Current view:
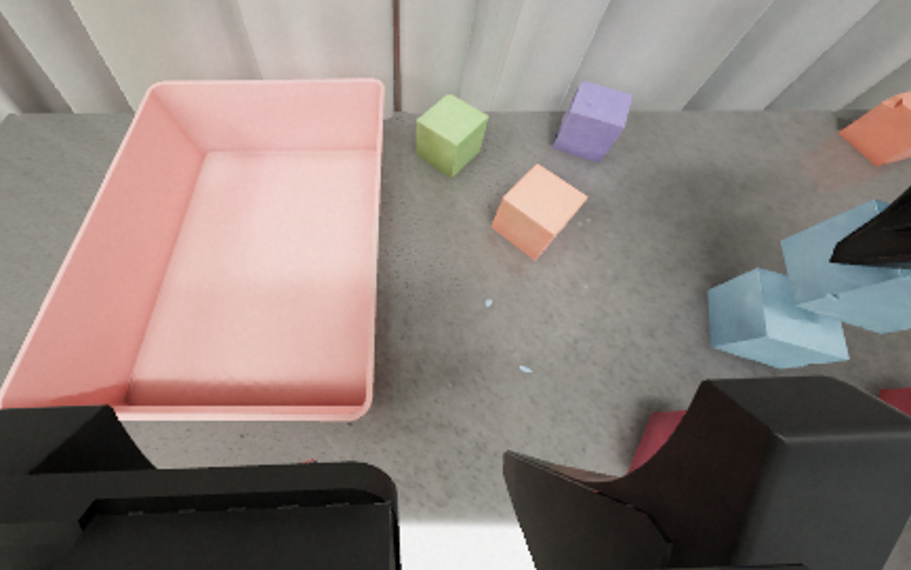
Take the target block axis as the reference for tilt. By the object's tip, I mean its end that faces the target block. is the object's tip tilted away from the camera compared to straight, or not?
no

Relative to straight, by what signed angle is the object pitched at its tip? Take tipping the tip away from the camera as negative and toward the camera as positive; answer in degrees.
+5°

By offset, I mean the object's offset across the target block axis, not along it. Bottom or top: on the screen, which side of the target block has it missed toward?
top

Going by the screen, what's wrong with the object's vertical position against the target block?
It's high
